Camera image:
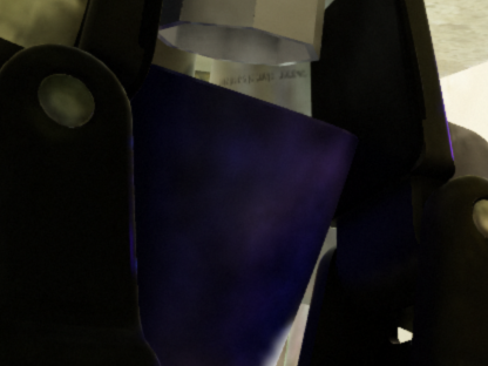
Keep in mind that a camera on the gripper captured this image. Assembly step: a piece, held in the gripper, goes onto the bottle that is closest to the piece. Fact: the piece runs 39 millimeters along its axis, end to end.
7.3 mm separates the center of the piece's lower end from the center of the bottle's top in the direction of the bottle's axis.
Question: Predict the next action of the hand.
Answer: Swing the piece's rear end 11° right and 4° toward the camera, pivoting on its leading end. Then push it straight on.
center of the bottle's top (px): (234, 46)
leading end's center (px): (230, 99)
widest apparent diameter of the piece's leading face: 269 px
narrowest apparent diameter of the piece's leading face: 17 px
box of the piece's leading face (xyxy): [104, 51, 359, 137]
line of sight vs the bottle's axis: 78°
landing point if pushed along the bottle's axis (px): (237, 46)
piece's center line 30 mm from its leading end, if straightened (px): (197, 319)
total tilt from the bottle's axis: 11°
